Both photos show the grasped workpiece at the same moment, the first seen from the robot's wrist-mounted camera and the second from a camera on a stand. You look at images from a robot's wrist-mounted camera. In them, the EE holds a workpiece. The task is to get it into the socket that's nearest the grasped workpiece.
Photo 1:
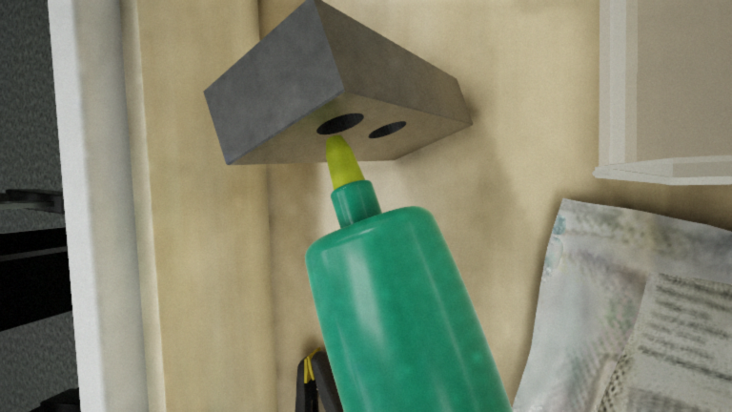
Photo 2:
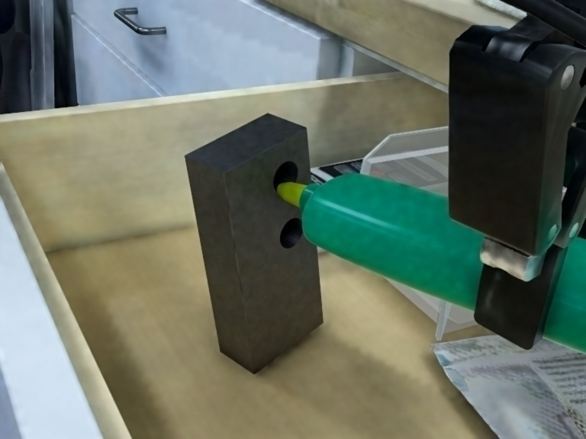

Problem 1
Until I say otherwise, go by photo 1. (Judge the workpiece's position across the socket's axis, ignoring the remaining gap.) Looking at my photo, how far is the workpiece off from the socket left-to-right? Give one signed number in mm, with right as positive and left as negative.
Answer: -3 mm
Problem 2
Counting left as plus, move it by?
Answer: -3 mm
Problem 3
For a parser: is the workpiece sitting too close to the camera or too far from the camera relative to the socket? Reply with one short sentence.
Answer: It is too far from the camera.
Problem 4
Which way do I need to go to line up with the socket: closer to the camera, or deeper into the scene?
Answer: Closer to the camera.
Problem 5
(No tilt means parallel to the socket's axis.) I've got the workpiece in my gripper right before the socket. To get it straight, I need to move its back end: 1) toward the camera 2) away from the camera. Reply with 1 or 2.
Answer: 2
